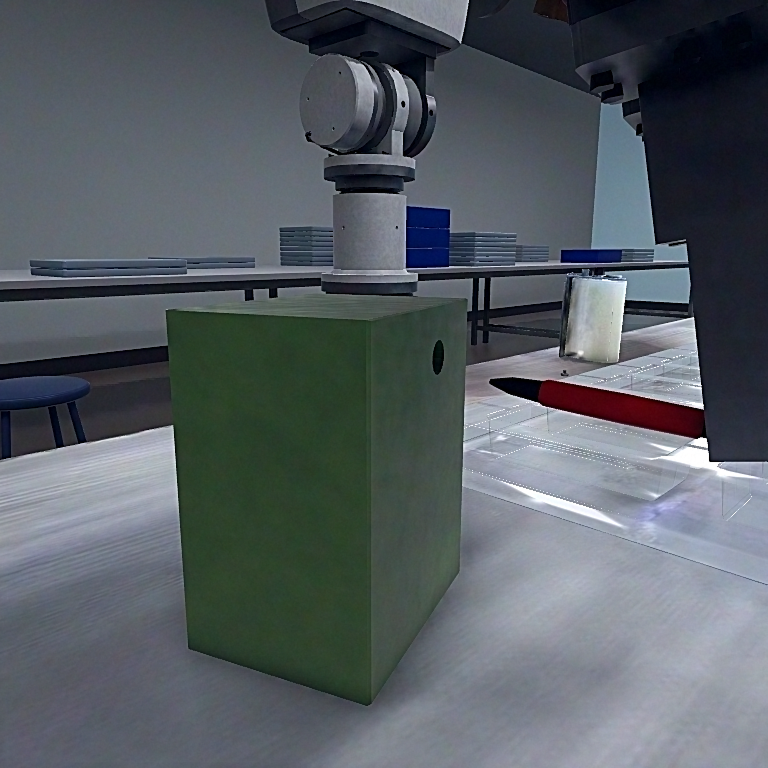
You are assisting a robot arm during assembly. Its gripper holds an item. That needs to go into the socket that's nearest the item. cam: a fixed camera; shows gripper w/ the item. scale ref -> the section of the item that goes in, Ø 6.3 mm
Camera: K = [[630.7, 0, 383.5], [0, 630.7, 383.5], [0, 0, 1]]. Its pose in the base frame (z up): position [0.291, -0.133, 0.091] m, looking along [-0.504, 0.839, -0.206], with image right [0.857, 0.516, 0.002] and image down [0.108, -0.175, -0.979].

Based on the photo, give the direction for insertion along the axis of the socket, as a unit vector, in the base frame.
[-0.99, -0.12, 0.00]
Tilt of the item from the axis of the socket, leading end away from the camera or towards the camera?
away
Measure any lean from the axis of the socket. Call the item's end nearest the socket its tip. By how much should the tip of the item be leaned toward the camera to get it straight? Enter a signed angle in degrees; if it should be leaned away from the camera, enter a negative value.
6°
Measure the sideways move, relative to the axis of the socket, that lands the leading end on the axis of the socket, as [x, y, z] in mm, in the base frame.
[-0.2, 1.8, 4.3]
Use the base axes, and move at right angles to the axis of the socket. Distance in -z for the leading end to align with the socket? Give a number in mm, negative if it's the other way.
-4.3
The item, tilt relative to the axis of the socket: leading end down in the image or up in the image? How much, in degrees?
up, 6°
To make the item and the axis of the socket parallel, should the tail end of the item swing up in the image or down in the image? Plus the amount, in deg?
up, 6°
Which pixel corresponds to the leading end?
[490, 381]
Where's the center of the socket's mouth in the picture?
[438, 357]
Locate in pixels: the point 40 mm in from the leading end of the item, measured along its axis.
[681, 420]
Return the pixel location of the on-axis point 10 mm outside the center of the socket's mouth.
[479, 360]
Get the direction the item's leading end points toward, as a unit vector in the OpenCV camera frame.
[-0.86, -0.19, 0.48]
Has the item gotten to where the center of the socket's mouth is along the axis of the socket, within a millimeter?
no
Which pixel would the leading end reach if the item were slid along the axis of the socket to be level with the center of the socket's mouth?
[435, 376]
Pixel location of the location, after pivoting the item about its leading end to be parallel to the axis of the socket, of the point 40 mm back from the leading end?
[685, 398]
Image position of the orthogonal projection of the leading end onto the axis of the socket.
[493, 361]
